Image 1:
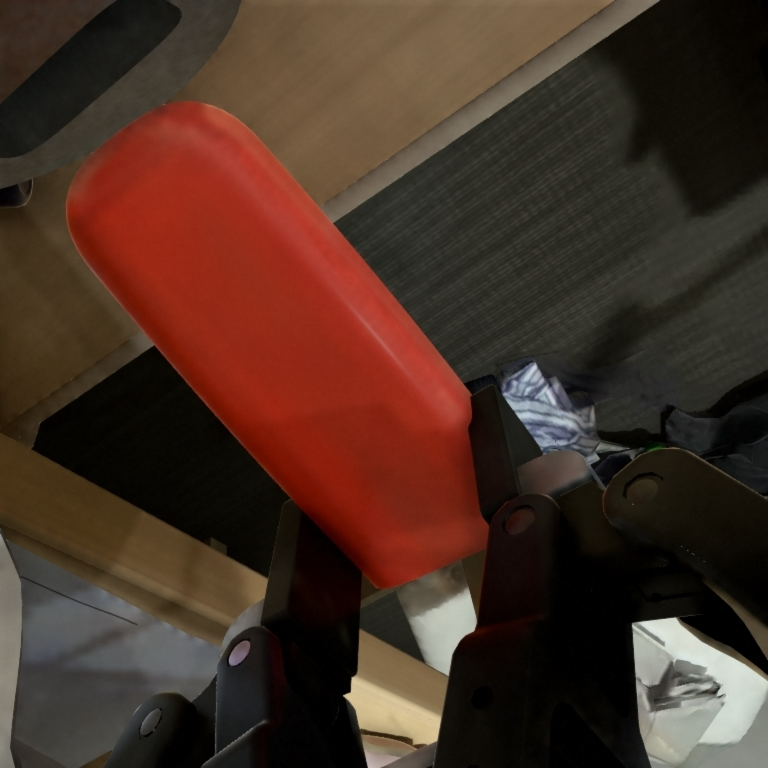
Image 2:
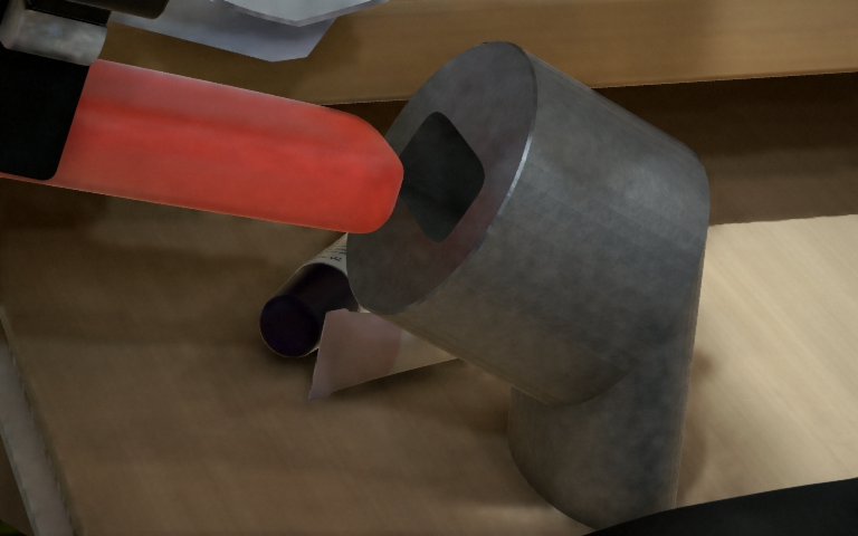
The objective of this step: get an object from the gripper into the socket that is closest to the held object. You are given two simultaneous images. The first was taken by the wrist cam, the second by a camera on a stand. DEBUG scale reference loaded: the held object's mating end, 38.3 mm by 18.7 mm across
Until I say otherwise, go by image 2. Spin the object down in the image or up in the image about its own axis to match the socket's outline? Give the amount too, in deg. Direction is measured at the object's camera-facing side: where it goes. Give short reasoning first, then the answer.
Across its leading end, its midline runs from [382, 205] to [399, 152]
Matched to the socket, that would run from [382, 204] to [399, 152]
So it's rolled about 2° up in the image
So: down, 2 degrees

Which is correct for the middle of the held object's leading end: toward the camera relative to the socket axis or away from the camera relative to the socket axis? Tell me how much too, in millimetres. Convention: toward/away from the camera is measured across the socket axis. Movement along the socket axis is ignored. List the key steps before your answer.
Image 2: leading end at [390, 178], socket at [437, 175]
Image 1: leading end at [114, 135], socket at [72, 83]
Let g be the gap along the axis, d the offset away from image 2's camera, and s the offset downward in image 2
s ≈ 5.3 mm
In image 2 it looks 8.2 mm out along the axis: 0.89 g + 0.45 d = 8.2
In image 1 it looks 0.9 mm across the axis (right is positive): -0.8 d + 0.6 s = 0.9
Solving: g = 7.8 mm, d = 2.8 mm
So: away, 2.8 mm

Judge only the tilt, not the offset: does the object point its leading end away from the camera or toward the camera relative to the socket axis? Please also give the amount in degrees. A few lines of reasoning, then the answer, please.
If it were straight, the object would be seen about 64° from end-on
It's seen about 69° from end-on
Its back end leans 69 - 64 = 5° away from the camera, so its leading end points toward the camera
So: toward, 5 degrees

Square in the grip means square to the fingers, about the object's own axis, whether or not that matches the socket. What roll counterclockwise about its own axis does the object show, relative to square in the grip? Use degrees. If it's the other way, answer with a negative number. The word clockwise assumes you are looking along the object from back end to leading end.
+3

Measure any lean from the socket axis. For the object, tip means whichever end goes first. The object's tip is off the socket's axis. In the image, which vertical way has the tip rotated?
Up
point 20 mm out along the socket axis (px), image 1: [149, 195]
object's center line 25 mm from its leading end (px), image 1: [216, 254]
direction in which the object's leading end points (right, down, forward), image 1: [-0.57, -0.70, -0.43]
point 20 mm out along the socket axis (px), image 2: [362, 133]
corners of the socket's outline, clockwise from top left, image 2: [437, 101], [491, 175], [437, 253], [385, 175]
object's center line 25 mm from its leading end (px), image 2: [280, 157]
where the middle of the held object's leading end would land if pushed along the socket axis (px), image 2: [419, 194]
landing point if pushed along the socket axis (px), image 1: [86, 93]
